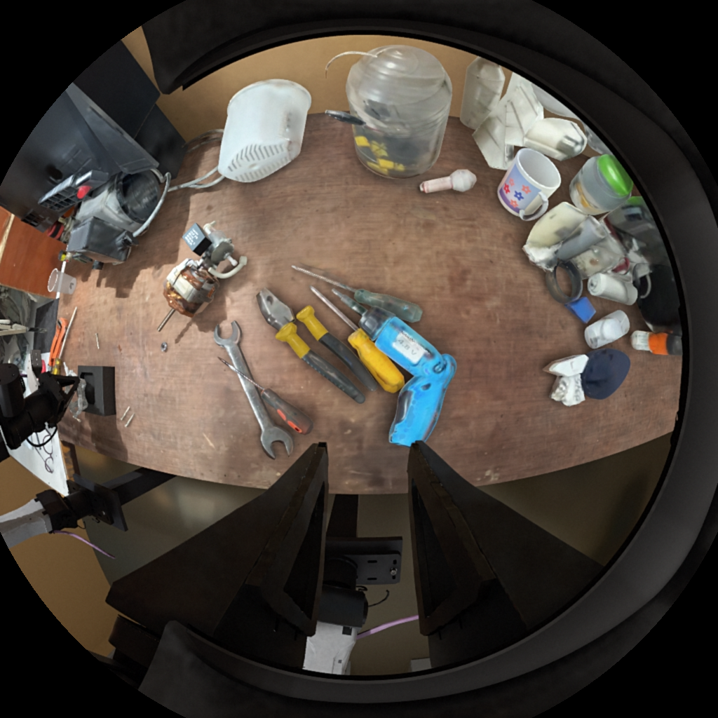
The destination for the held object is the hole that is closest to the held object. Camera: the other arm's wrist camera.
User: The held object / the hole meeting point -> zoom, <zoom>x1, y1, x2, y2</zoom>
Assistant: <zoom>50, 350, 150, 450</zoom>
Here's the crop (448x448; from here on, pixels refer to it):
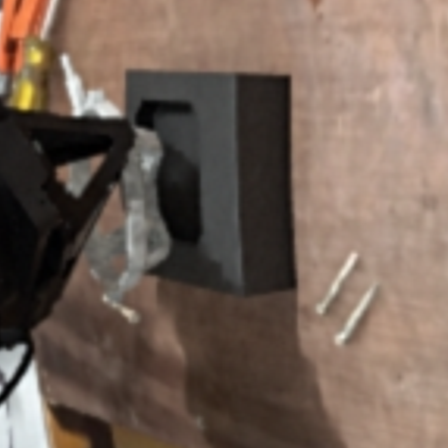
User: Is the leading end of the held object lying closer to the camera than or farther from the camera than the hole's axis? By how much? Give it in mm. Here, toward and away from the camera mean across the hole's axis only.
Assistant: Hard to tell from this view: somewhere between 9.0 mm farther and 23.0 mm farther. A closer look or another angle would help.
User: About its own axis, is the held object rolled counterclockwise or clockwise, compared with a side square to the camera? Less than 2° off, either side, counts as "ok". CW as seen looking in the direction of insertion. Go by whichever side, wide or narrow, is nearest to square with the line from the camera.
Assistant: Clockwise
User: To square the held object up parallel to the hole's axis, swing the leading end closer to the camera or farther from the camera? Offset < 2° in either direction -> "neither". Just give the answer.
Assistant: Farther
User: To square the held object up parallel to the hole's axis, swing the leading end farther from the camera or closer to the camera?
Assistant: Farther
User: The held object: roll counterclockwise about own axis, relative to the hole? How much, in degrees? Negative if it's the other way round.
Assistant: 0
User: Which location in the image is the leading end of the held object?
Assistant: [145, 191]
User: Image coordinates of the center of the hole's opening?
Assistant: [166, 172]
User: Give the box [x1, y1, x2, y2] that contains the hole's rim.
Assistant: [134, 98, 204, 251]
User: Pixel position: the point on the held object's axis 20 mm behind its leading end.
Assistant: [112, 195]
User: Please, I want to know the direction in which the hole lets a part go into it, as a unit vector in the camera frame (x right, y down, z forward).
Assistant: [0.02, 0.04, 1.00]
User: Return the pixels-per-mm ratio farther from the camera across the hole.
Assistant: 0.9
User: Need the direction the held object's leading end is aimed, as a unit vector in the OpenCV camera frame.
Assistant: [0.15, -0.03, 0.99]
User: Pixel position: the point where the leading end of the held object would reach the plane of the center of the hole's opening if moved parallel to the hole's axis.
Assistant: [156, 190]
